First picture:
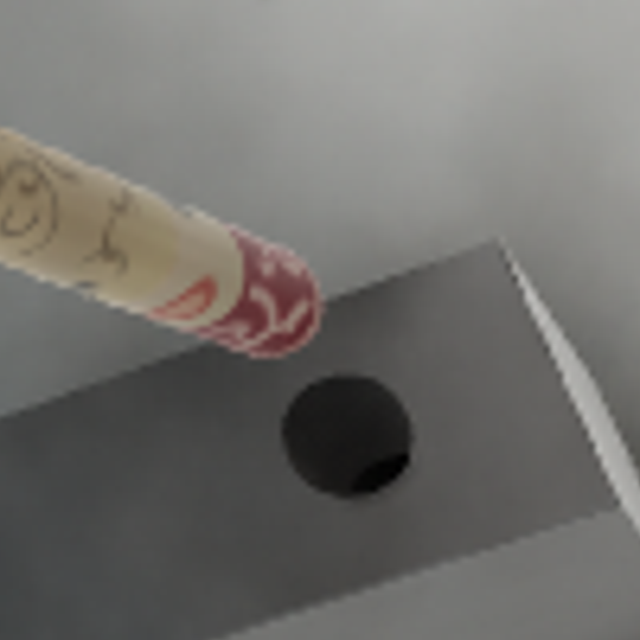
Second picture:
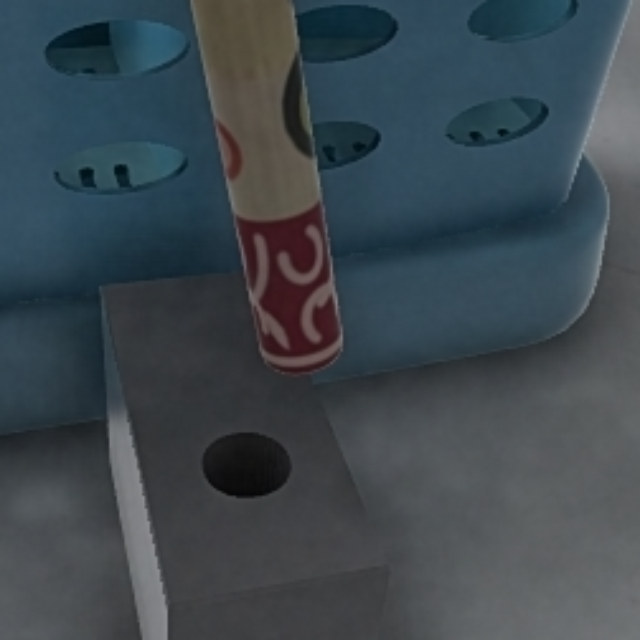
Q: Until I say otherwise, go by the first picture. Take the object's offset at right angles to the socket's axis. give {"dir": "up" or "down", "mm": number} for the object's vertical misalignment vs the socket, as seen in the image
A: {"dir": "up", "mm": 4.6}
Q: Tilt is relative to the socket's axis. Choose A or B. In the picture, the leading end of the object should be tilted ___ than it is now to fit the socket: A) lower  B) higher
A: A
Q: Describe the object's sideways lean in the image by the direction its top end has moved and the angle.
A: Left, 7.1°
